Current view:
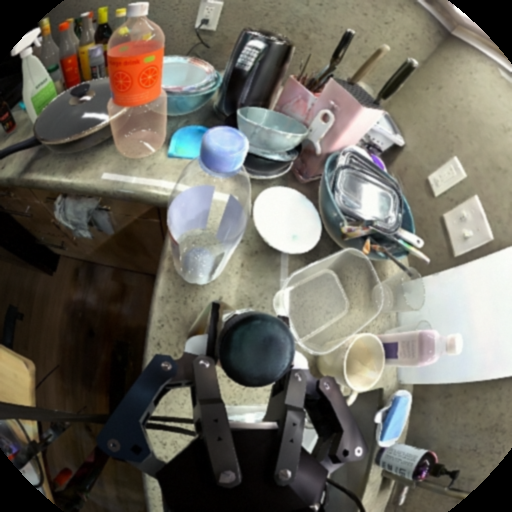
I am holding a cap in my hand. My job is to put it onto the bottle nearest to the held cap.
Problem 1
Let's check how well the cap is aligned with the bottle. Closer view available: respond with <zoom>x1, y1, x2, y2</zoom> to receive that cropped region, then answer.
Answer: <zoom>180, 280, 320, 420</zoom>
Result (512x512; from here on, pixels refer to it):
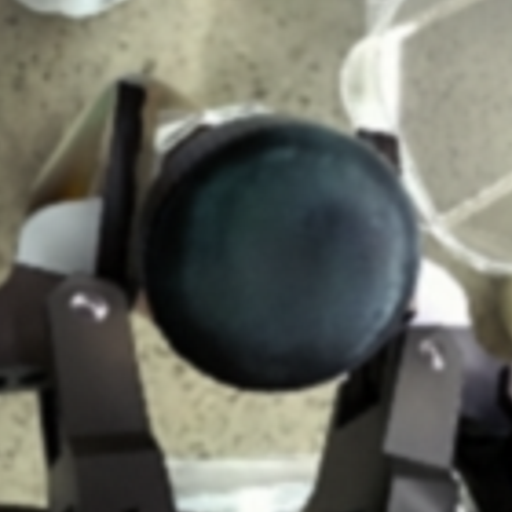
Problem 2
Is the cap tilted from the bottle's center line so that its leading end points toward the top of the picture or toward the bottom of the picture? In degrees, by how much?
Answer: Up, 12.9°
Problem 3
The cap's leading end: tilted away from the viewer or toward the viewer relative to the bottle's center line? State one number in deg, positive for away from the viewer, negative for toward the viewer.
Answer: +1.4
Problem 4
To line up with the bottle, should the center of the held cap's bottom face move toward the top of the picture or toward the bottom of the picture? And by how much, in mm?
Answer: Up, 5 mm
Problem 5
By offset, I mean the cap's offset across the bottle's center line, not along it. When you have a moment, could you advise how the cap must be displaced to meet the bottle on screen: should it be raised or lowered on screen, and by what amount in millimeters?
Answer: Raised, 5 mm
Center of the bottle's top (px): x=245, y=206
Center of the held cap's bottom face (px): x=266, y=240
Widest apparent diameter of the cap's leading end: 259 px
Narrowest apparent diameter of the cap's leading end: 240 px
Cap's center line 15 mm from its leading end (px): x=291, y=268
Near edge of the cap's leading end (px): x=135, y=222
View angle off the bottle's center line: 15.0°
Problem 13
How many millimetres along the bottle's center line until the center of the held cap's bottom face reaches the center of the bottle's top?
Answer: Hard to tell from nearly end-on: about 2 to 17 mm. A look from the side would settle it.
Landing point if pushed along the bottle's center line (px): x=247, y=236
